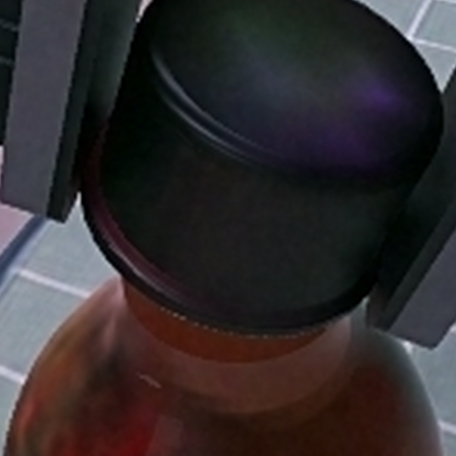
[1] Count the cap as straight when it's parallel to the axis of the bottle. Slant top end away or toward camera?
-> away
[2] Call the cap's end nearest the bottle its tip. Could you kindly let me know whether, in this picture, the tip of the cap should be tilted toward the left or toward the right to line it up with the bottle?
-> The tip should be tilted toward the right.
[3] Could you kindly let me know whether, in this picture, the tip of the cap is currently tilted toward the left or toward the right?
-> The tip is tilted toward the left.
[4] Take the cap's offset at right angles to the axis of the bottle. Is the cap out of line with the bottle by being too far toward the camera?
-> Yes
